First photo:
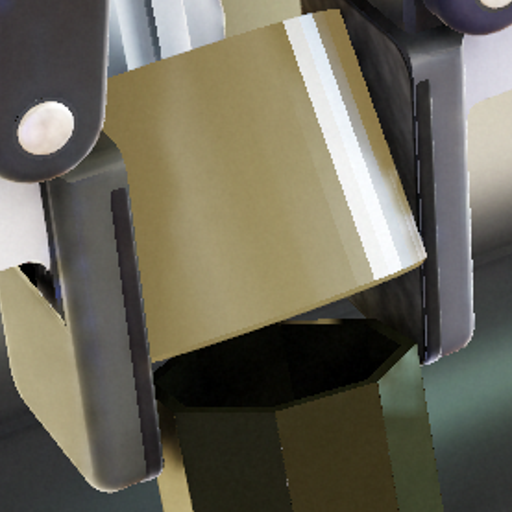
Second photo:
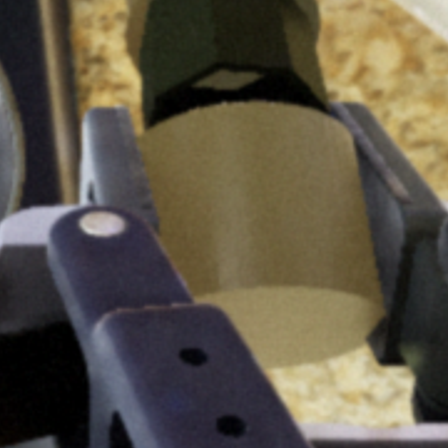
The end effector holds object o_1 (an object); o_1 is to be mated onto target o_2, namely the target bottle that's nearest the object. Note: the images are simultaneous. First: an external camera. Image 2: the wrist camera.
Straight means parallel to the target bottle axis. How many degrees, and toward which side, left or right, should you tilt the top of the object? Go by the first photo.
10 degrees, right
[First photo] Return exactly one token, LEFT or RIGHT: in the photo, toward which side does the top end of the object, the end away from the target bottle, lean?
LEFT
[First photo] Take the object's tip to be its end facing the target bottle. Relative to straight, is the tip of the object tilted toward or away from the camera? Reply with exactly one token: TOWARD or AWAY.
TOWARD
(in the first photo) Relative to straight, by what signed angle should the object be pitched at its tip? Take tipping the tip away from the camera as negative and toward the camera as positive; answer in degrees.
-15°
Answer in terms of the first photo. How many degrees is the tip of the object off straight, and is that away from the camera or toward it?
15°, toward the camera
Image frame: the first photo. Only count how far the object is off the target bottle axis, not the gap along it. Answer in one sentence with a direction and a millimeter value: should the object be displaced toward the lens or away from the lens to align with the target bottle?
It should be displaced 1 mm toward the lens.
